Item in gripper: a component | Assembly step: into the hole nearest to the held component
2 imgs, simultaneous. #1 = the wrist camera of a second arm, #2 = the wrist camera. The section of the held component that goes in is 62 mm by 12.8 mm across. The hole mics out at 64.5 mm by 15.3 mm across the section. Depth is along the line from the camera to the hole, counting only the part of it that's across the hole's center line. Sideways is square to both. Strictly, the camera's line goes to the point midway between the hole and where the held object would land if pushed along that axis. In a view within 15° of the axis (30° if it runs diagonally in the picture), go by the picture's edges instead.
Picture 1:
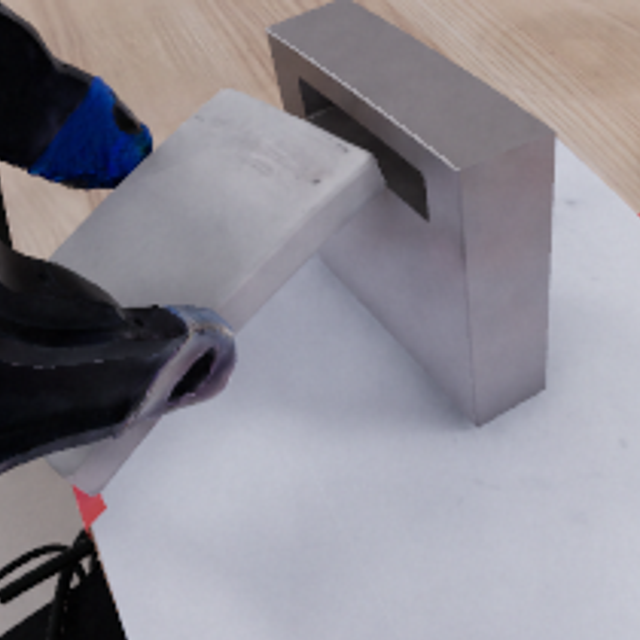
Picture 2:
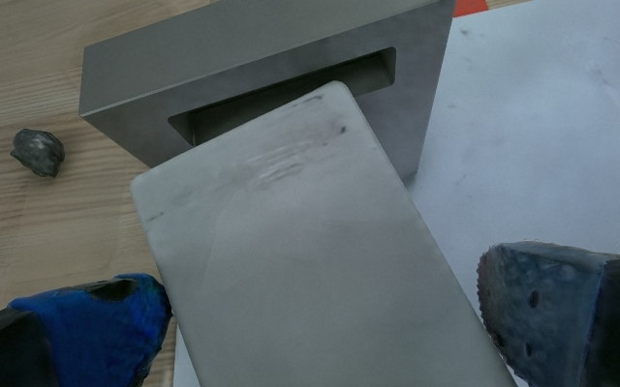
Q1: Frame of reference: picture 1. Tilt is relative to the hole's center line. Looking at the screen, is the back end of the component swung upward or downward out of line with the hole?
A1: downward
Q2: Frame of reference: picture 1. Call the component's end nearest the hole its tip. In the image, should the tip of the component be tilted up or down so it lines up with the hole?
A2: down
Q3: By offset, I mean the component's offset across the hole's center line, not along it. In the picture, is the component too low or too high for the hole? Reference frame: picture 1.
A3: It's too high in the picture.
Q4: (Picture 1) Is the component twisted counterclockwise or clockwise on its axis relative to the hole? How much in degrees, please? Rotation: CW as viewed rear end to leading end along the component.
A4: 3 deg clockwise
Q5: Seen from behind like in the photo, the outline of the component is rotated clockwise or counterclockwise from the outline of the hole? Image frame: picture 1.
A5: clockwise
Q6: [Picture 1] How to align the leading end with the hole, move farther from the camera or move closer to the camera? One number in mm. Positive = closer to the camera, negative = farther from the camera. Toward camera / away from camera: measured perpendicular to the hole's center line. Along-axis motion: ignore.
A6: +10
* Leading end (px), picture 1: (304, 129)
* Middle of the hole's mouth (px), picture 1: (358, 142)
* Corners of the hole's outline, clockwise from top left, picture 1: (297, 75), (424, 175), (429, 224), (306, 118)
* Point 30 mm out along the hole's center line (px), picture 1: (250, 194)
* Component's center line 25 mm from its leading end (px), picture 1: (232, 193)
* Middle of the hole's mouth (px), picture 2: (284, 100)
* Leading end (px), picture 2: (239, 134)
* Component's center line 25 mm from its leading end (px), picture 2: (277, 215)
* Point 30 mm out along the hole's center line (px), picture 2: (307, 193)
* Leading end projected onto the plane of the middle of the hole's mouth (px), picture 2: (236, 111)
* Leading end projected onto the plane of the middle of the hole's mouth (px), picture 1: (331, 116)
